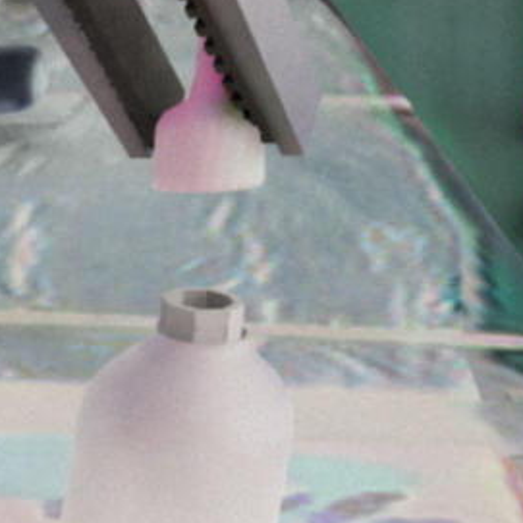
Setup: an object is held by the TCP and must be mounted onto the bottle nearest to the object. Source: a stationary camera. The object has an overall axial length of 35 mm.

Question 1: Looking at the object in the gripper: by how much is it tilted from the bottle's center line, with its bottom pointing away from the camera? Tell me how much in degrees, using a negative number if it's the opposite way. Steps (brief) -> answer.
If it were straight, the object would be seen about 74° from end-on
It's seen about 79° from end-on
Its upper end leans 79 - 74 = 5° further from the camera, so its bottom points nearer to the camera
=> -5

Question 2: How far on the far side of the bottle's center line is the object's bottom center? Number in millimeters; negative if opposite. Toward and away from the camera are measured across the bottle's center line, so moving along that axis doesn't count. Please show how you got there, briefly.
Bottom at (206, 188), bottle at (202, 299)
Gap along the axis ≈ 18.1 mm
Pushed straight on, it lands at (196, 303)
Its miss has a component of 4.4 px nearer to the camera
Scale that way ≈ 2.05 px/mm
Offset = 4.4 / 2.05 = 2.1 mm
=> -2.1

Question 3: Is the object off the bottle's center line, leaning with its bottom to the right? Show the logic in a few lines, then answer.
Bottom at (206, 188)
10 mm back along its center line: (209, 122)
If it were straight, that would be at (212, 124)
The difference has a component of 2.9 px to the left
At about 6.73 px/mm, that's 2.9 / 6.73 = 0.4 mm
Its upper end leans asin(0.4 / 10) = 2° that way, so its bottom points to the right
=> Yes

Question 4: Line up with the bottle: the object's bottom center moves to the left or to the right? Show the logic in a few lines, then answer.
Bottom at (206, 188), bottle at (202, 299)
Gap along the axis ≈ 18.1 mm
Pushed straight on, it lands at (196, 303)
Its miss has a component of 5.4 px to the left
Scale that way ≈ 6.59 px/mm
Offset = 5.4 / 6.59 = 0.8 mm
=> Right
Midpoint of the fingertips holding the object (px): (224, 120)
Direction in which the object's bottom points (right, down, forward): [-0.03, 0.97, 0.22]
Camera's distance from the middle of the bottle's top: 43.4 cm
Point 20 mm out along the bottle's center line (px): (213, 173)
